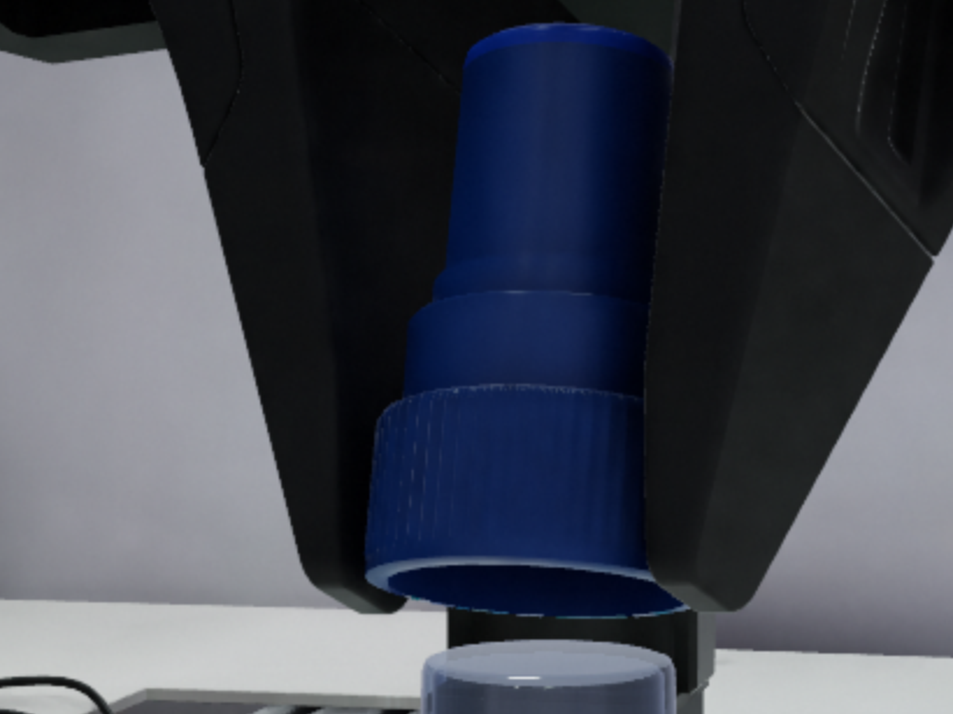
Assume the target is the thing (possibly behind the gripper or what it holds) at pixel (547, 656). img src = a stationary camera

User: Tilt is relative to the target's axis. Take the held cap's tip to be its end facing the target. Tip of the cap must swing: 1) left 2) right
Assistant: 2

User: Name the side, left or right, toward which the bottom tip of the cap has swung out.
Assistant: left

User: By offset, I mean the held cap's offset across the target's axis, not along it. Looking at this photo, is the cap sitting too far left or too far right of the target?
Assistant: It's sitting too far left.

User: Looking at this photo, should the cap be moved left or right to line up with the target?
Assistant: It should be moved right.

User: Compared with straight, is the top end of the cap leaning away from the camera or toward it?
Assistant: Away

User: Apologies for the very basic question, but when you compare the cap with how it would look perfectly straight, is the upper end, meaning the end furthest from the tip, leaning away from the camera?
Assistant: Yes

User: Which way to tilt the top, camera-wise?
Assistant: Toward the camera.
